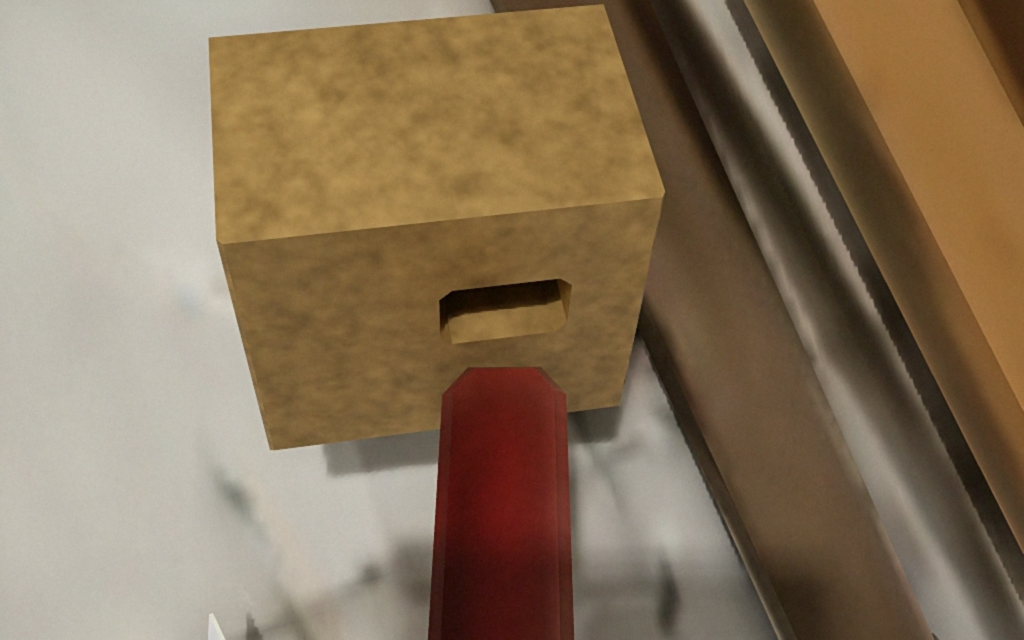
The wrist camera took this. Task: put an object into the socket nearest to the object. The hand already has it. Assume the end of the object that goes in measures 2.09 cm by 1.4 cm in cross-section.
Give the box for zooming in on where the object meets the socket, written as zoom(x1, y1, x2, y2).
zoom(150, 40, 750, 640)
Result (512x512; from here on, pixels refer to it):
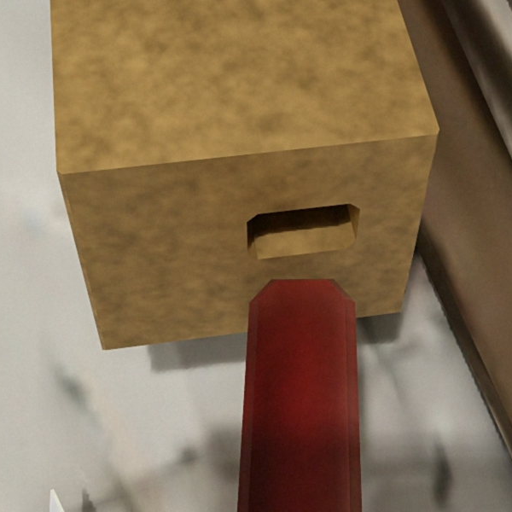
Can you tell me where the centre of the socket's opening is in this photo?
[302, 232]
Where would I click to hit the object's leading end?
[303, 294]
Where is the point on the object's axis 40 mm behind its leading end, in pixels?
[299, 469]
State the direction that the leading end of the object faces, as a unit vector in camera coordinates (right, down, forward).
[0.01, -0.73, 0.68]
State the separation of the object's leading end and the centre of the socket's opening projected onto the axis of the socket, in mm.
5.6 mm
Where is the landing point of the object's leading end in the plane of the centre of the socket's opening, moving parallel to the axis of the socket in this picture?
[298, 272]
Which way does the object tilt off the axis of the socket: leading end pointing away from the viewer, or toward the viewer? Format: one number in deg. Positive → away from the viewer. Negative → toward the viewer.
9
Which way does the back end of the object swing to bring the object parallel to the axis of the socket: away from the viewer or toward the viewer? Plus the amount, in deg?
away, 9 deg
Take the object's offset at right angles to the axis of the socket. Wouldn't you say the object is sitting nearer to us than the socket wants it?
No
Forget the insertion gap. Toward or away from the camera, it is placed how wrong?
Too far away from the camera
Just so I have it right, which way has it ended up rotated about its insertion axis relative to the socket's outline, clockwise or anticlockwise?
Anticlockwise
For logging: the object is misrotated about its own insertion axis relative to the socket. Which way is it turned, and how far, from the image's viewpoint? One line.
counterclockwise 2 degrees
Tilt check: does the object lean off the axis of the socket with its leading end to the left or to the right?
right
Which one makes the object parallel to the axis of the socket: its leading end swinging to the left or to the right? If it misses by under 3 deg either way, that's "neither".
left
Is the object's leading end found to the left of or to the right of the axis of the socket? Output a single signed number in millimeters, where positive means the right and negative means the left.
-2.4
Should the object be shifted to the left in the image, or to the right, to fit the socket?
It should be shifted to the right.
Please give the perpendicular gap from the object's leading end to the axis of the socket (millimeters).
14.0 mm
